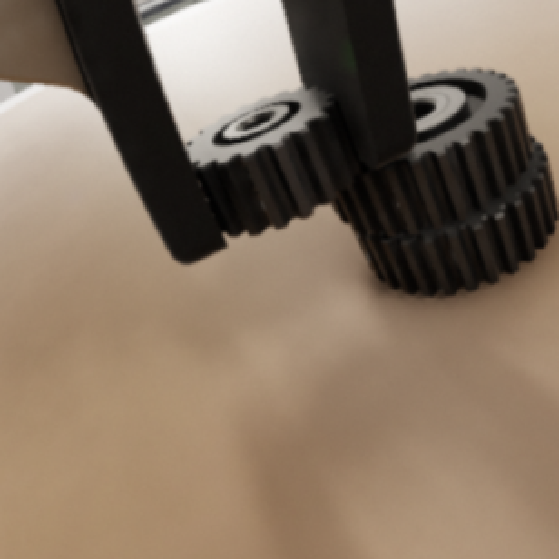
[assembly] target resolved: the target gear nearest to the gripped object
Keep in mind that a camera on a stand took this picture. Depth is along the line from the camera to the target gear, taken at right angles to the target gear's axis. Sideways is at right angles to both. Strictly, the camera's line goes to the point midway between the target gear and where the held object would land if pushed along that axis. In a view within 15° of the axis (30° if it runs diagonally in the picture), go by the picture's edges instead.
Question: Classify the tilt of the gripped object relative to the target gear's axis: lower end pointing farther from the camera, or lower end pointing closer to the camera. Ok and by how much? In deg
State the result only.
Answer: closer, 1°
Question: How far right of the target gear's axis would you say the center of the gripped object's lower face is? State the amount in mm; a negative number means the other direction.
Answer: -20.5
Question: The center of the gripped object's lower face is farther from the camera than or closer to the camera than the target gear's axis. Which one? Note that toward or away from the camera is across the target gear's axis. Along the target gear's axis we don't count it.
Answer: closer
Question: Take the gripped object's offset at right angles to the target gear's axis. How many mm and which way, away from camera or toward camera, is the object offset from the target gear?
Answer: 9.4 mm toward the camera.
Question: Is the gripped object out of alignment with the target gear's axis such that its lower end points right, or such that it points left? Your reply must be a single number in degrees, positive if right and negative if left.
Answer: -1
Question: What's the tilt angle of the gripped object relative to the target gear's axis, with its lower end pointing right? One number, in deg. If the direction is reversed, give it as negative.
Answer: -1
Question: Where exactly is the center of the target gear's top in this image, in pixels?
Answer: (410, 110)
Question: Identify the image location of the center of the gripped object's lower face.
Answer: (283, 187)
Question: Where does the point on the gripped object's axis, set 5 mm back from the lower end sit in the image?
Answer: (269, 153)
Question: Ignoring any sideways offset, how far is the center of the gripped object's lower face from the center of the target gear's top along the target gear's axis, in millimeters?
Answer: 0.4 mm
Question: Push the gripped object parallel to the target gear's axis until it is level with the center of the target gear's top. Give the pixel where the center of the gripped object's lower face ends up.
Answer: (285, 189)
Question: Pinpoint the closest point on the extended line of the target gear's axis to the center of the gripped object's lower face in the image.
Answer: (410, 108)
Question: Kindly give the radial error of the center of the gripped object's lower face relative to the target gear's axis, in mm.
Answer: 22.5 mm
